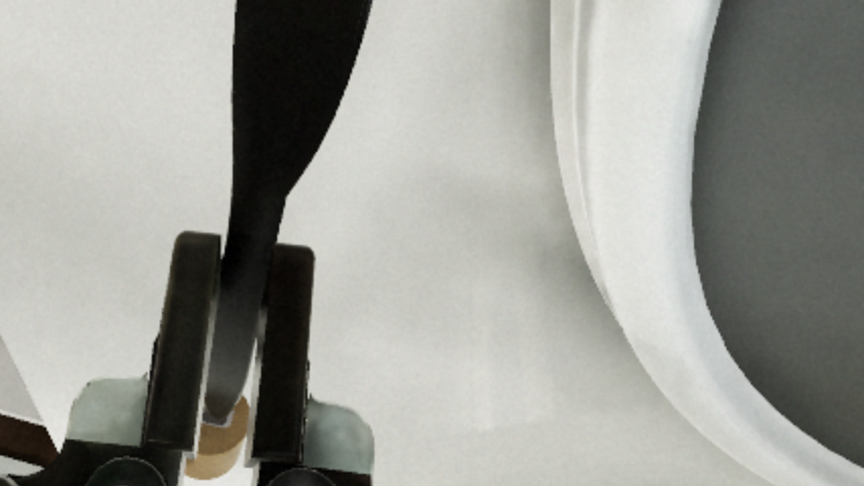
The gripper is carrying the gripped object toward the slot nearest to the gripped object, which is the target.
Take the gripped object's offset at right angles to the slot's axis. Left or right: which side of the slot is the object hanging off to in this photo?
right
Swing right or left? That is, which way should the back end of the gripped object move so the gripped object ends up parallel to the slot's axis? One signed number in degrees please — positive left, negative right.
-1
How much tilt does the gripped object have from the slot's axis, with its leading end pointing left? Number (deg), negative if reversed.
-1
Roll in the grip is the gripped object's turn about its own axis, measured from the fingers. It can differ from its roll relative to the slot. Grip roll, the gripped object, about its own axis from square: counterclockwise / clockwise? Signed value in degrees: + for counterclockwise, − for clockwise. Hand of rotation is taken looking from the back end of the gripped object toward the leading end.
-9
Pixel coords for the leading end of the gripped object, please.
[217, 414]
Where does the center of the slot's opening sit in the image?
[208, 413]
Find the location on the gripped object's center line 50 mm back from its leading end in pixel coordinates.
[229, 334]
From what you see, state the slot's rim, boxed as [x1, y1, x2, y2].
[189, 401, 229, 425]
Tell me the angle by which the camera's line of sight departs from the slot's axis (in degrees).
23°
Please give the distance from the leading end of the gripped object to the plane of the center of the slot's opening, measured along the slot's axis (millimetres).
2 mm
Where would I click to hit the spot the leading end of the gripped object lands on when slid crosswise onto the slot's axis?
[209, 412]
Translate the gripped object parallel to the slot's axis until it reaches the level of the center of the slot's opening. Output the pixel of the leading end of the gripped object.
[217, 416]
